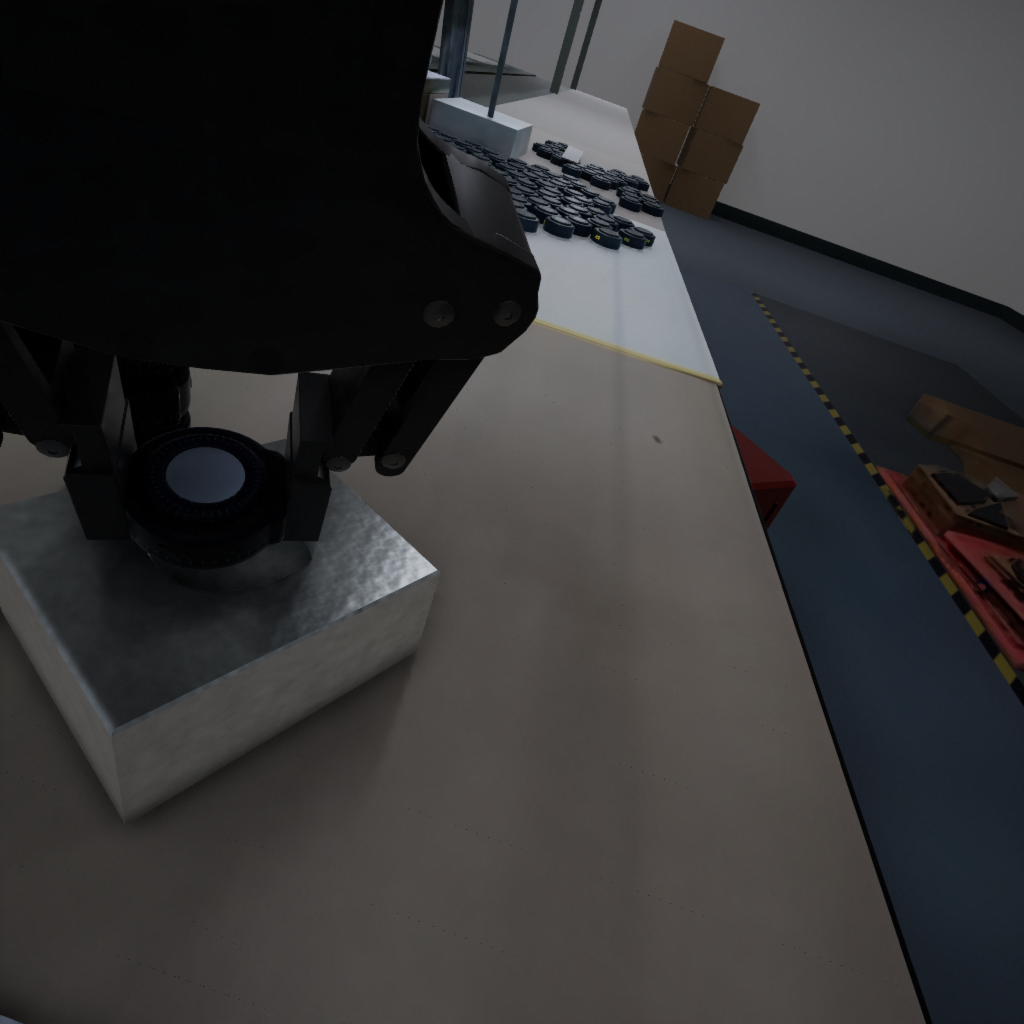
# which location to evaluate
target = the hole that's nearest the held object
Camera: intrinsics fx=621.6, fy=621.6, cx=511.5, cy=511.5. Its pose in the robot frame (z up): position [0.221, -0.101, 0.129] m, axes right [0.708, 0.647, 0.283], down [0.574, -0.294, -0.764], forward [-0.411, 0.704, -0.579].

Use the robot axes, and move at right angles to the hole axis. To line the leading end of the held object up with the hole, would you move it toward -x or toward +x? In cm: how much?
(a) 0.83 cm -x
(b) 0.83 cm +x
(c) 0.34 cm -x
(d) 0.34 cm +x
d

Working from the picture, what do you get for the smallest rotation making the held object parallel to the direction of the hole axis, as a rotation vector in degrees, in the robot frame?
[-8, -13, 0]

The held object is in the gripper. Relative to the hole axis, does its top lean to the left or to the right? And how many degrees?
left, 1°

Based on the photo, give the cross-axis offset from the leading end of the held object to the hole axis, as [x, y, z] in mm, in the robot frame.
[3.4, 3.2, 0.0]

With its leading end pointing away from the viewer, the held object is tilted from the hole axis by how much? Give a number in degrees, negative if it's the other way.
15

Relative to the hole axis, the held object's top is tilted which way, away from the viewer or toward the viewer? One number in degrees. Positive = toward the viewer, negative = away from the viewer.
15

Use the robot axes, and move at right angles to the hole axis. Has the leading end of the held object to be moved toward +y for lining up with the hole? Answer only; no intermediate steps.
yes

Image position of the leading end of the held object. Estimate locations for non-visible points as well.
(212, 510)

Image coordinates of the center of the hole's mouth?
(235, 537)

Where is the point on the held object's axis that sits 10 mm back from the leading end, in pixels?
(211, 481)

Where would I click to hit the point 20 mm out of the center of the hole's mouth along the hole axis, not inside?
(237, 462)

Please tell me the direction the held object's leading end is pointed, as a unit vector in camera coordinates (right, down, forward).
[-0.34, 0.57, 0.74]

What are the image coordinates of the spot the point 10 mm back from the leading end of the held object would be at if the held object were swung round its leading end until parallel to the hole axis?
(212, 472)

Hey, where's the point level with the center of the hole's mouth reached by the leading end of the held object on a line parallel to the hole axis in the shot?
(212, 533)
